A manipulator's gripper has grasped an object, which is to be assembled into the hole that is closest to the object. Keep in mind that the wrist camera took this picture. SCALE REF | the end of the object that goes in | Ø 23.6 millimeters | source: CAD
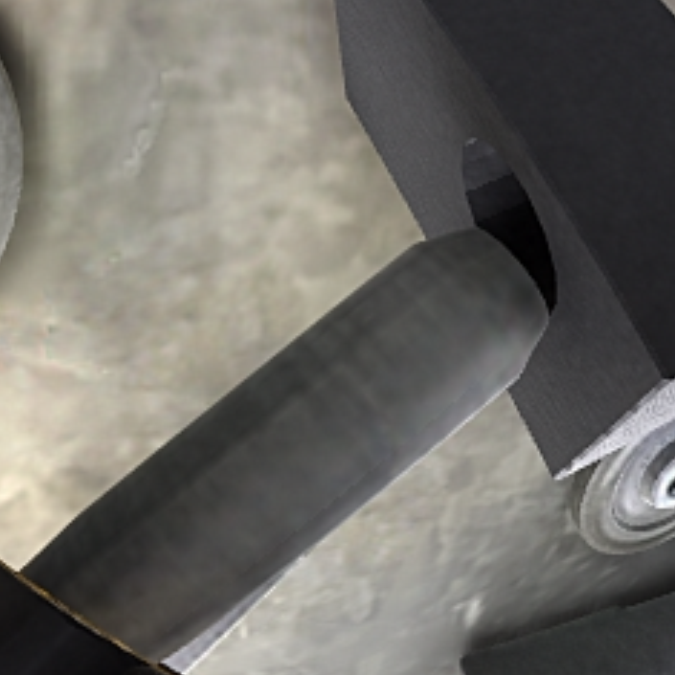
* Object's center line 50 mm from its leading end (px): [229, 503]
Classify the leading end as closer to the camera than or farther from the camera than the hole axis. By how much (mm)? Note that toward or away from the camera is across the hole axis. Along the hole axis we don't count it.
Closer, 5.9 mm
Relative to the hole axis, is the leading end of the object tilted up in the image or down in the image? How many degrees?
Up, 15°
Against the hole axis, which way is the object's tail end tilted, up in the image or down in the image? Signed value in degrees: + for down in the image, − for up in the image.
15
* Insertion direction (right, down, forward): [0.91, -0.41, 0.06]
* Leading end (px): [505, 276]
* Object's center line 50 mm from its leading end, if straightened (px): [179, 421]
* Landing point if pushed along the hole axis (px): [535, 263]
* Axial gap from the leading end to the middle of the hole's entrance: 4.9 mm
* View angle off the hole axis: 72°
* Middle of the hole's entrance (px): [506, 229]
